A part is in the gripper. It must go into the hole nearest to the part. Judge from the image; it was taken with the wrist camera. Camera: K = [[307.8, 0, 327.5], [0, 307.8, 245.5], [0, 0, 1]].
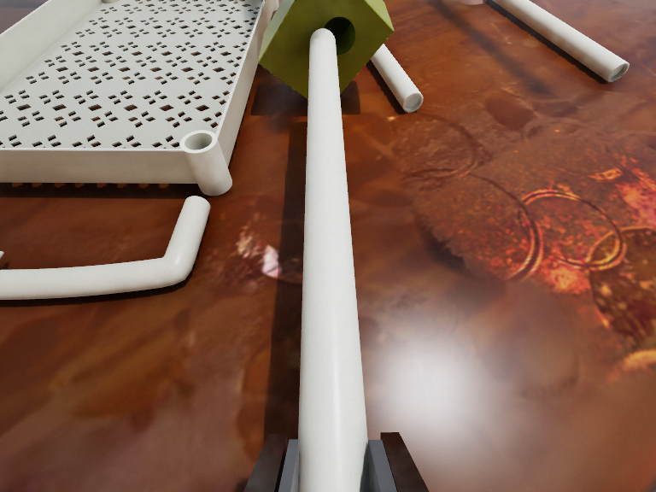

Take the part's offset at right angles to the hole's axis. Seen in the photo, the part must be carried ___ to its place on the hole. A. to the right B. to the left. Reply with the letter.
A

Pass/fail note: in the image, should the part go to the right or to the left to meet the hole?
To the right

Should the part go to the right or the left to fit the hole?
It should go to the right.
